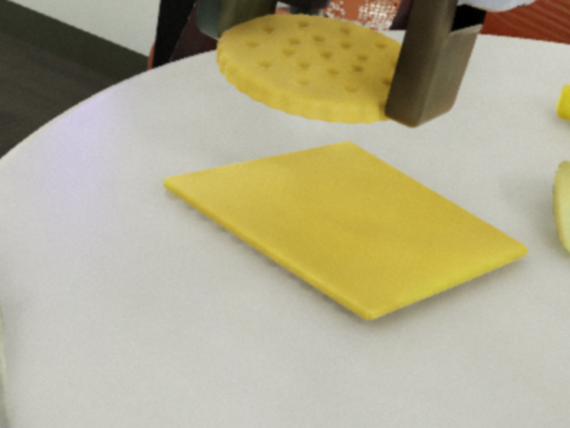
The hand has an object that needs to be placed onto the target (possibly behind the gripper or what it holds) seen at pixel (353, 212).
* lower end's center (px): (322, 72)
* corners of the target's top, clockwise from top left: (161, 174), (344, 139), (534, 247), (366, 319)
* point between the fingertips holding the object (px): (322, 77)
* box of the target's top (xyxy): [161, 139, 534, 319]
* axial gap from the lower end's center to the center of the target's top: 31.1 mm
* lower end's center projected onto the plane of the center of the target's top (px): (294, 194)

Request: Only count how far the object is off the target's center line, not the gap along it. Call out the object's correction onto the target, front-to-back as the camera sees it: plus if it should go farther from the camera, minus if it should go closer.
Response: -1.6 mm

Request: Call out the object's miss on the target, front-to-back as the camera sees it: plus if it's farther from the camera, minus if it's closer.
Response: +1.6 mm

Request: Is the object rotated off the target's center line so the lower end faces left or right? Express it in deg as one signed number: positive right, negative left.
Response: +2

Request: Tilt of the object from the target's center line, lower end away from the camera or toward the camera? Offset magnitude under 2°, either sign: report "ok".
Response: away

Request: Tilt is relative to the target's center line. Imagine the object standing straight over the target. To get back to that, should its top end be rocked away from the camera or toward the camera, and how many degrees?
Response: Away from the camera, 7 degrees.

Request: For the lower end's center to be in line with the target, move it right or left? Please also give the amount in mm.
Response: 14.7 mm right
